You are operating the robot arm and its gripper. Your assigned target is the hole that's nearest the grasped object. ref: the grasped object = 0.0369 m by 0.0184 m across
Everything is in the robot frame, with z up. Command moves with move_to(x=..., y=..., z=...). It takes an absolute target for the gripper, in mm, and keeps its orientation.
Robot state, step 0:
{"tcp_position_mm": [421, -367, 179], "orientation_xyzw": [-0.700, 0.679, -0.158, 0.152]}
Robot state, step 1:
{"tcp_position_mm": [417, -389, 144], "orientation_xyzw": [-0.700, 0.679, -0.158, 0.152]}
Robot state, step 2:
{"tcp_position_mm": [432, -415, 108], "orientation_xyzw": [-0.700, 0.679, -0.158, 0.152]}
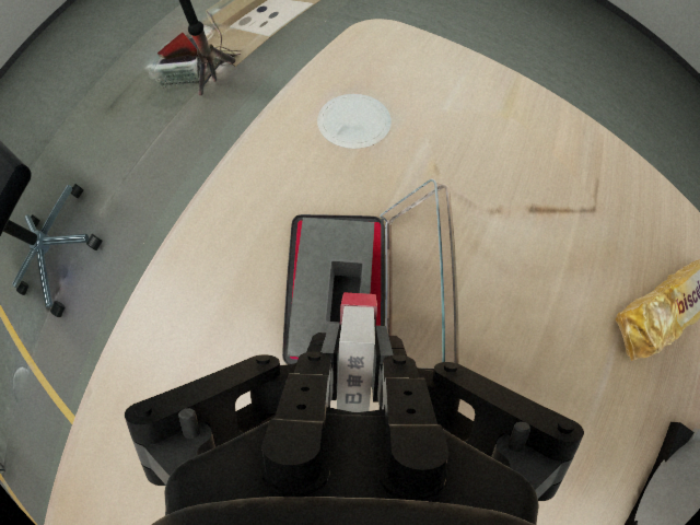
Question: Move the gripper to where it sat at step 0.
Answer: move_to(x=421, y=-367, z=179)
